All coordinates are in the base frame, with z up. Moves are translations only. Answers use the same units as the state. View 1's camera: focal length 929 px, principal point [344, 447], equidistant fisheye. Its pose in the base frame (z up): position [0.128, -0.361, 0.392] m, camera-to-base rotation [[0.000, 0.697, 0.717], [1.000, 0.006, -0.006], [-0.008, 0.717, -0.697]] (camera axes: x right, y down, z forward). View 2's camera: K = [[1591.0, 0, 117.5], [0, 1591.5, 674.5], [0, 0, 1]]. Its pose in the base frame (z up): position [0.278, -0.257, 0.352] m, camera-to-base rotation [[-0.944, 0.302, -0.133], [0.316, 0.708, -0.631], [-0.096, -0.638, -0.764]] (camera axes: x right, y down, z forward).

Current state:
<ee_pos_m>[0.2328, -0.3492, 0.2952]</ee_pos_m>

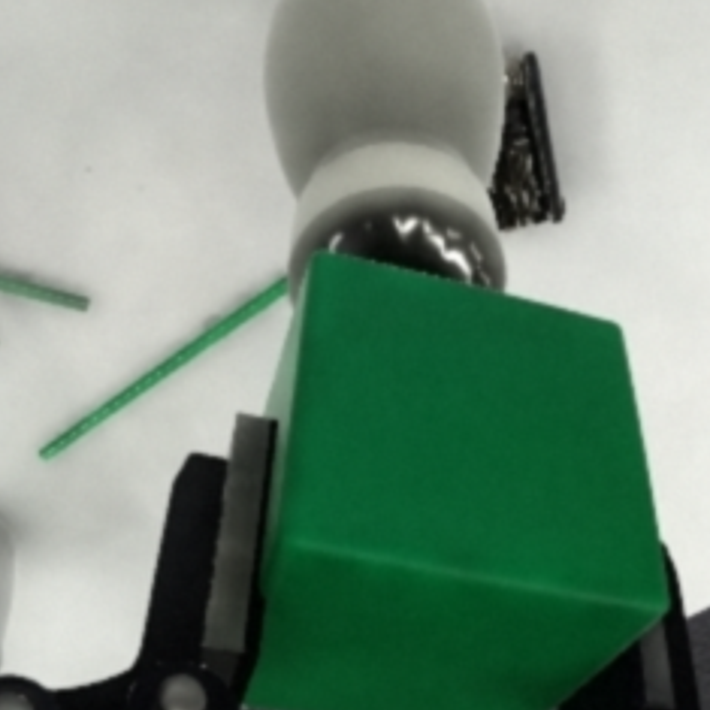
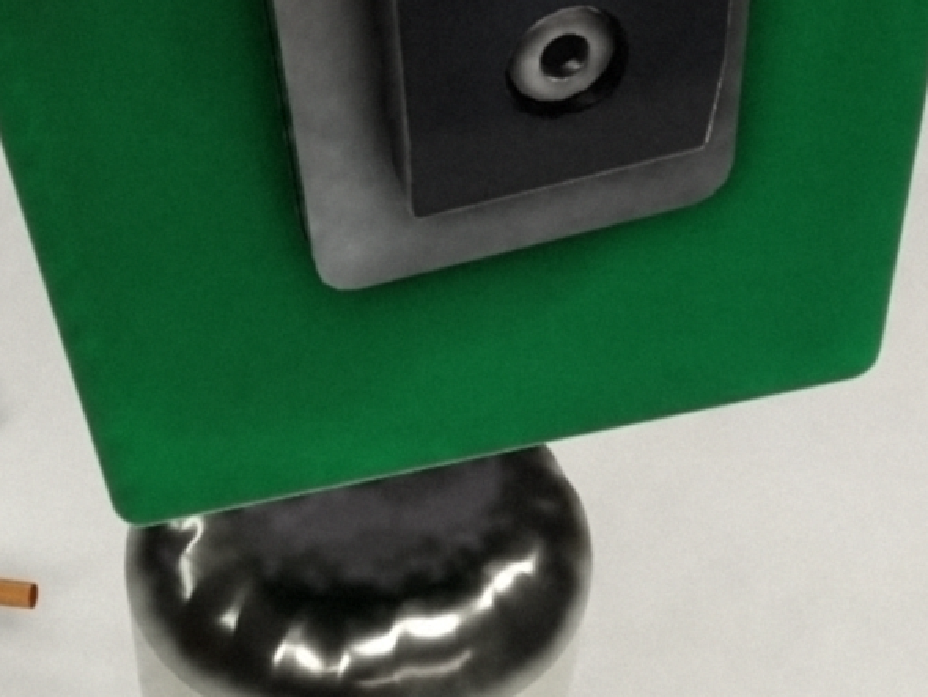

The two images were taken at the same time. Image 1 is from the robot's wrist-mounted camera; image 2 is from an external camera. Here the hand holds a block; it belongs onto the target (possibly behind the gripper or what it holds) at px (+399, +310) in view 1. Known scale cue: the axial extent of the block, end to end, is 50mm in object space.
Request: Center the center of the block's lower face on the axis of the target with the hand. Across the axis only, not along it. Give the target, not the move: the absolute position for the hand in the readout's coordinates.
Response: [0.2361, -0.3523, 0.2952]

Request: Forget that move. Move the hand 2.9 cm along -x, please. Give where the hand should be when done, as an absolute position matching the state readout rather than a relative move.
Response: [0.2038, -0.3492, 0.2952]
